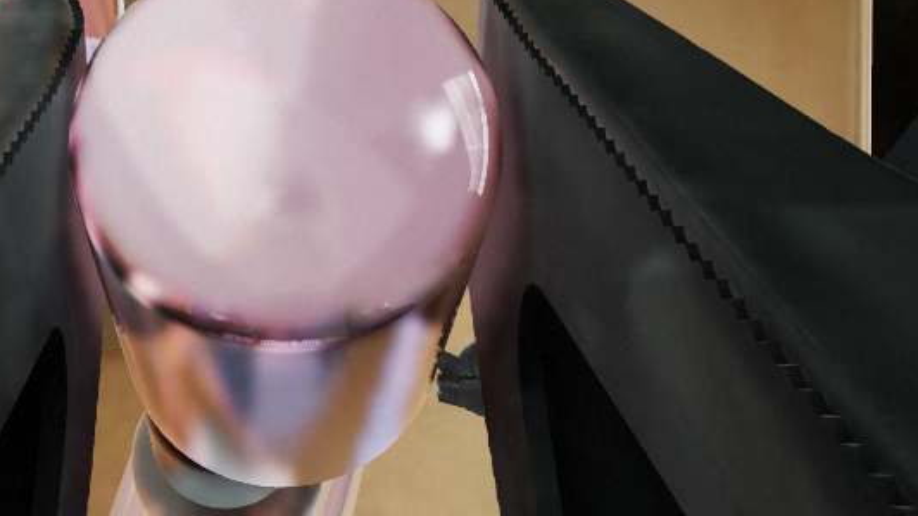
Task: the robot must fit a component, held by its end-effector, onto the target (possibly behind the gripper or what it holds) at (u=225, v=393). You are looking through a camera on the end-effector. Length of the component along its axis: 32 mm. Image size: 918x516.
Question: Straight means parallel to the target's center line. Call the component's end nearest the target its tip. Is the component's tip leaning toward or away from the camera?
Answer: It's leaning away from the camera.
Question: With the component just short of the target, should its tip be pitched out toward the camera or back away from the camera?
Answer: Out toward the camera
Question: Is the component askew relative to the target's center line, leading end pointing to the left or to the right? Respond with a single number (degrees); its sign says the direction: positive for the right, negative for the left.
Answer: 1
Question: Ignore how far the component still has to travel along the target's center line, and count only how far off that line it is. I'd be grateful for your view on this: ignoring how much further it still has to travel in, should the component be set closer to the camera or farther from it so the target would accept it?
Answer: farther
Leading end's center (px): (284, 331)
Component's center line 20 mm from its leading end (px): (286, 211)
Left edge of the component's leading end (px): (126, 333)
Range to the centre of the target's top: 11.2 cm
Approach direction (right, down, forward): [-0.08, 0.46, 0.88]
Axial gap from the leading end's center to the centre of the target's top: 17.9 mm
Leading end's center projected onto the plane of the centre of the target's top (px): (279, 420)
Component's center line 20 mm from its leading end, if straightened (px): (292, 187)
